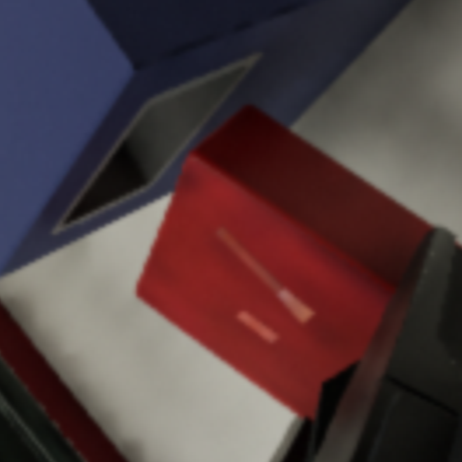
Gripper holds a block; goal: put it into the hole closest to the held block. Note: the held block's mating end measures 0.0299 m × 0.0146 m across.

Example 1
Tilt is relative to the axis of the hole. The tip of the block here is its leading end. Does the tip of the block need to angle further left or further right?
Further right
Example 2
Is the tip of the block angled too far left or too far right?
Too far left
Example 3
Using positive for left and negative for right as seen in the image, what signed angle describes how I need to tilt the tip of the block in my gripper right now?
-19°
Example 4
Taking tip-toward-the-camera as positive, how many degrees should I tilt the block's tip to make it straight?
3 degrees
